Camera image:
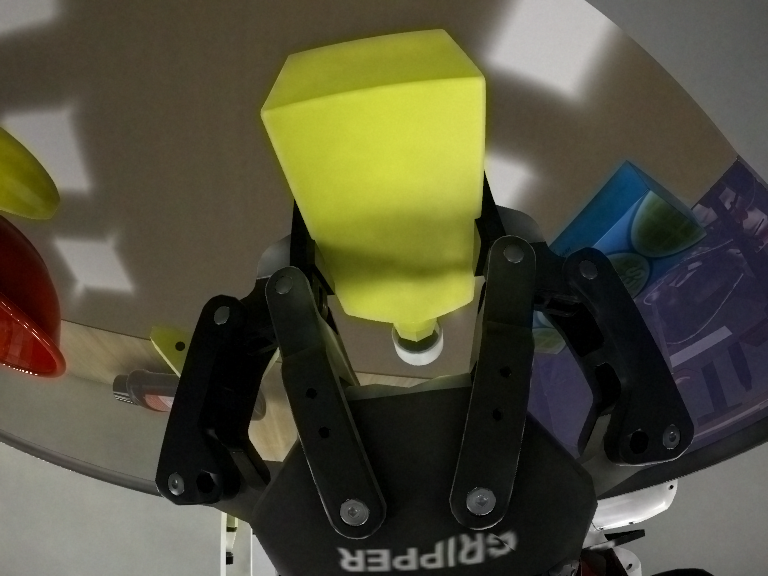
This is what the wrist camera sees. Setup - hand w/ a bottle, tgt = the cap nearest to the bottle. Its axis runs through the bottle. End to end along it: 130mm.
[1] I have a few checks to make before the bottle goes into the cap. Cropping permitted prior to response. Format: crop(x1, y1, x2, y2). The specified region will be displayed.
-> crop(340, 230, 510, 400)
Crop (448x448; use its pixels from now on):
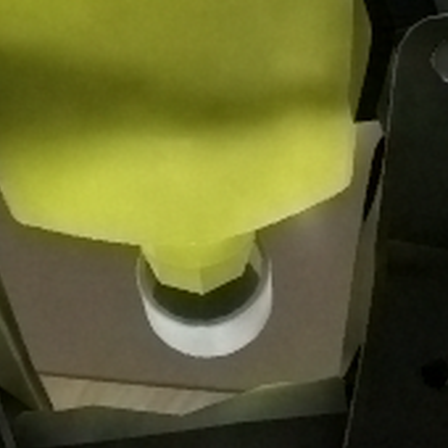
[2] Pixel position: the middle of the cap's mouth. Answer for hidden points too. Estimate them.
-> x=203, y=267
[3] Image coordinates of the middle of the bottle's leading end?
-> x=198, y=243
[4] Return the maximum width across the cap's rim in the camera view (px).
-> 118 px
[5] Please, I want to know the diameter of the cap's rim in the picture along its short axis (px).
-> 101 px
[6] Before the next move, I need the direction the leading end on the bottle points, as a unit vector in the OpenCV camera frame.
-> [0.15, 0.57, 0.81]
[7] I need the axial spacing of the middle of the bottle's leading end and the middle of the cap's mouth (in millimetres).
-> 6.7 mm
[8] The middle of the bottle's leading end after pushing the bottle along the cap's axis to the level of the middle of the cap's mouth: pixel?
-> x=201, y=260
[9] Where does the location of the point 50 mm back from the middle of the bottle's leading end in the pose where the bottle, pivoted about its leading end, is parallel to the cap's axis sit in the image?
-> x=166, y=77
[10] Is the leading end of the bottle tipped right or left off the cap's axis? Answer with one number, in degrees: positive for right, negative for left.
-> -1
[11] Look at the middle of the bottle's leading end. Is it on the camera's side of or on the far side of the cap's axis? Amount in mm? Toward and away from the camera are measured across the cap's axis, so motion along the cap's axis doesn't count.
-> far side, 1.7 mm
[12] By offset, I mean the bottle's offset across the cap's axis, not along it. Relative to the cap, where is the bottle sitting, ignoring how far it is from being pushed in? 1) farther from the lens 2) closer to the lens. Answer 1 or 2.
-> 1
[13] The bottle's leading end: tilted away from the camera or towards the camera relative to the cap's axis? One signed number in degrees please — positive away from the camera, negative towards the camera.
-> 0
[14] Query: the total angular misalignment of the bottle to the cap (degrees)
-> 1 degree
